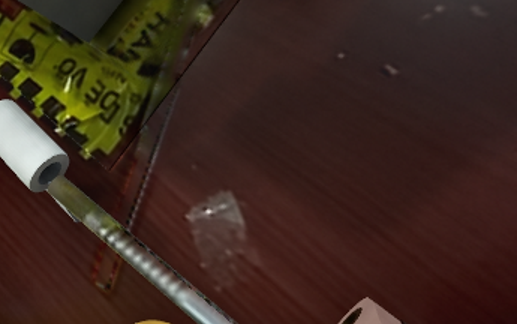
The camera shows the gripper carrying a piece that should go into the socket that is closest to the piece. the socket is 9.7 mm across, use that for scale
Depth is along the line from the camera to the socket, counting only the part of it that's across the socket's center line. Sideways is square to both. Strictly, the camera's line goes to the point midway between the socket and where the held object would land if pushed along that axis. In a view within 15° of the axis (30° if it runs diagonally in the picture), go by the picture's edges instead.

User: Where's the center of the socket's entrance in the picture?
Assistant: [49, 173]

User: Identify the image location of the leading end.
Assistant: [55, 183]

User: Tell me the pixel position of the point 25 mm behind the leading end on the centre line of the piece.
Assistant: [112, 232]

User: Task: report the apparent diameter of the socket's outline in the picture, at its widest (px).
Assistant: 29 px

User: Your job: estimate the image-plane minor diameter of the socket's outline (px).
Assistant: 14 px

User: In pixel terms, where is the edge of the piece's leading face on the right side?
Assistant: [62, 175]

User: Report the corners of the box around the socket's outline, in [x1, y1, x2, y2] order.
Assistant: [38, 162, 61, 184]

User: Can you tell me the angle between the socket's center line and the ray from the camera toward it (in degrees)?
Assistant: 62°

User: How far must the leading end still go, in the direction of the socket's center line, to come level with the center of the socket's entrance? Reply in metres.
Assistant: 0.0040 m

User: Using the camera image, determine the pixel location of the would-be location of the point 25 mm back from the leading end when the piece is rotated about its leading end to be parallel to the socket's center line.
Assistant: [105, 237]

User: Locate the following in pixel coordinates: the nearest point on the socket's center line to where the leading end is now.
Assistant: [57, 181]

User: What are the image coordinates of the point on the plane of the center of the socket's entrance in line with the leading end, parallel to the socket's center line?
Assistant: [47, 175]

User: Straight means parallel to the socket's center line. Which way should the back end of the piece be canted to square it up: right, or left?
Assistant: It should be canted left.

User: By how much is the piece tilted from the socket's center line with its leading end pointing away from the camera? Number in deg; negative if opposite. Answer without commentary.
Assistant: -5

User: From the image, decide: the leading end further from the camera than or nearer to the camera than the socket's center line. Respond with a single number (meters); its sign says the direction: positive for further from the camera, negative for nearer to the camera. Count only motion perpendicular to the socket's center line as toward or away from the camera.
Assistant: 0.0003
